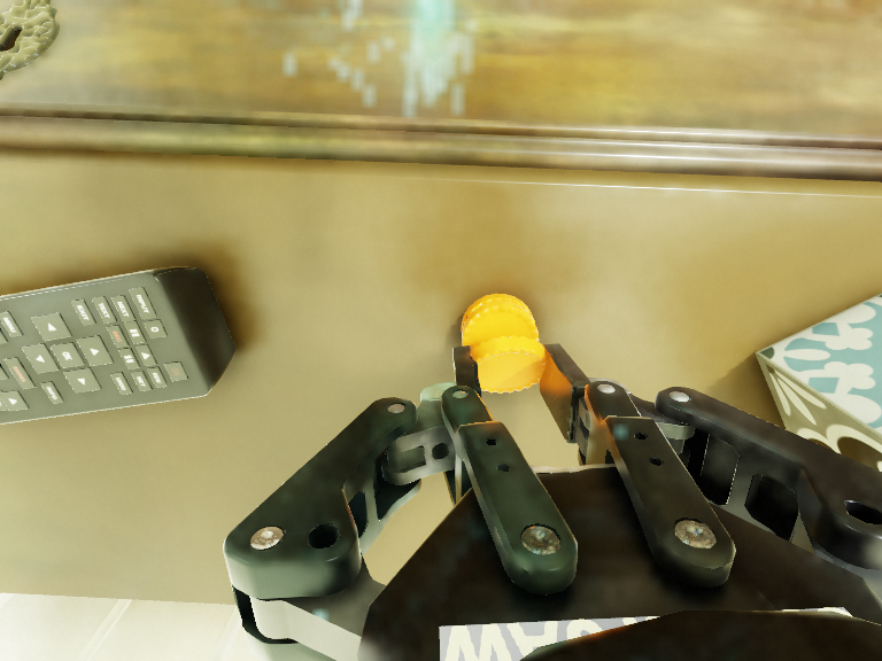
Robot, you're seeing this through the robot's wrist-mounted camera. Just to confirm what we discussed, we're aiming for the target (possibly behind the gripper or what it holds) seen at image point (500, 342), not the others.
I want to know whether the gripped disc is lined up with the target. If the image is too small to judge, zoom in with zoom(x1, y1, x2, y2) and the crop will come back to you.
zoom(460, 240, 620, 400)
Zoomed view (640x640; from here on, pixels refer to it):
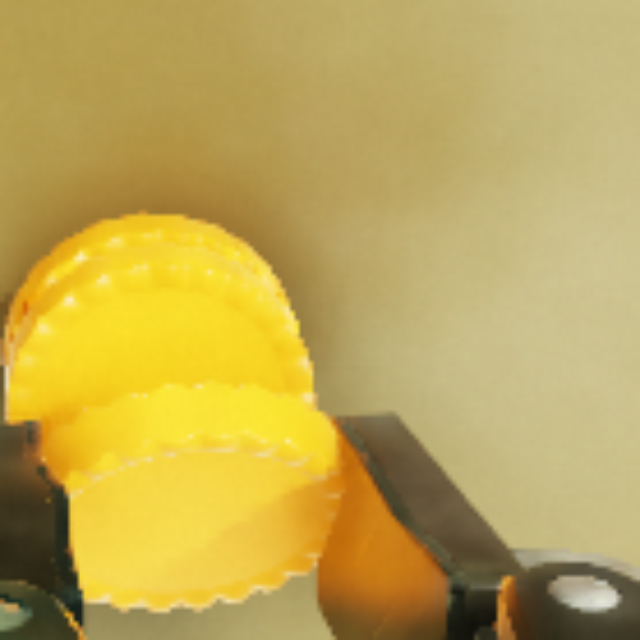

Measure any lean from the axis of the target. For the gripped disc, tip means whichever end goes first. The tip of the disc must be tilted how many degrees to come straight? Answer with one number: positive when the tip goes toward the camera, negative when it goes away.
-29°

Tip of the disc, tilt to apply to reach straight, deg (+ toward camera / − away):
-29°

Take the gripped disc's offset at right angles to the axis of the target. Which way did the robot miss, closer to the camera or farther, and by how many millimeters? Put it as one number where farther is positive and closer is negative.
+3 mm

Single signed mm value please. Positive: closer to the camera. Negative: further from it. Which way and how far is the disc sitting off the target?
-3
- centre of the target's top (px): (160, 407)
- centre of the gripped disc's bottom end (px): (180, 475)
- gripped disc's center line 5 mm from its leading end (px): (187, 517)
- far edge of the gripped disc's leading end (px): (204, 552)
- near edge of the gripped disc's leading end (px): (152, 385)
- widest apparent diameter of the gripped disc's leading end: 324 px
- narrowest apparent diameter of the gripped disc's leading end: 173 px
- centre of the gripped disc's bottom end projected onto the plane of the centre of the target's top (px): (170, 433)
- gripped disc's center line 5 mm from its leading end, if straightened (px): (186, 498)
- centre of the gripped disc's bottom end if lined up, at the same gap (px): (169, 448)
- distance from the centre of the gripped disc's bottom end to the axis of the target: 3 mm
